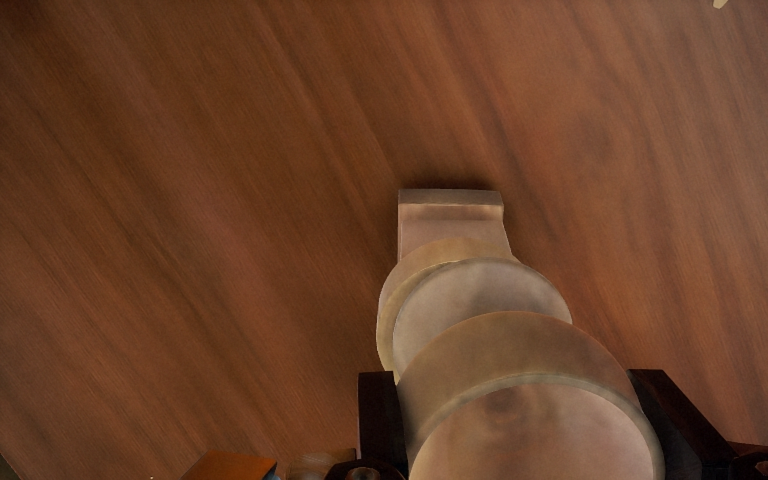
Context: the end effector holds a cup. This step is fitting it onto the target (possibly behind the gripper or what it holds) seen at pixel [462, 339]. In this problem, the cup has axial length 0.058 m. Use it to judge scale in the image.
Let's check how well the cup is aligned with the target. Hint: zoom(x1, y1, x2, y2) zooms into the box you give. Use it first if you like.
zoom(200, 70, 610, 480)
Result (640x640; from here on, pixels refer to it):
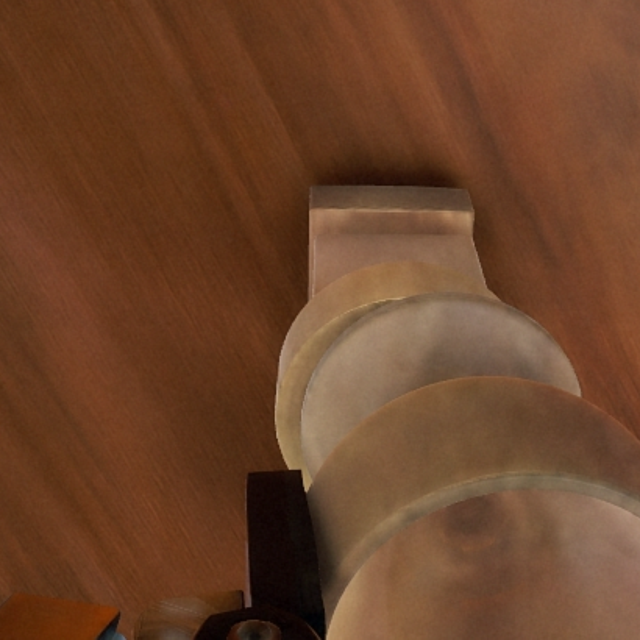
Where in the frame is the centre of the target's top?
(408, 420)
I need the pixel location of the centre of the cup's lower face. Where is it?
(438, 417)
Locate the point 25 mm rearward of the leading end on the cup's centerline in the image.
(467, 504)
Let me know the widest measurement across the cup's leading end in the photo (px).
278
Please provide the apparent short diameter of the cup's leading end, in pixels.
244
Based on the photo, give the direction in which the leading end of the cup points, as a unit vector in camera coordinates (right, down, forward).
[-0.04, -0.35, 0.93]
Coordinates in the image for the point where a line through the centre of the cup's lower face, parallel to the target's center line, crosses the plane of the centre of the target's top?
(438, 412)
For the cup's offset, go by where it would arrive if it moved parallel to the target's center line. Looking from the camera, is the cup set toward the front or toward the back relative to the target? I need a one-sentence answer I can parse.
It is set toward the front.
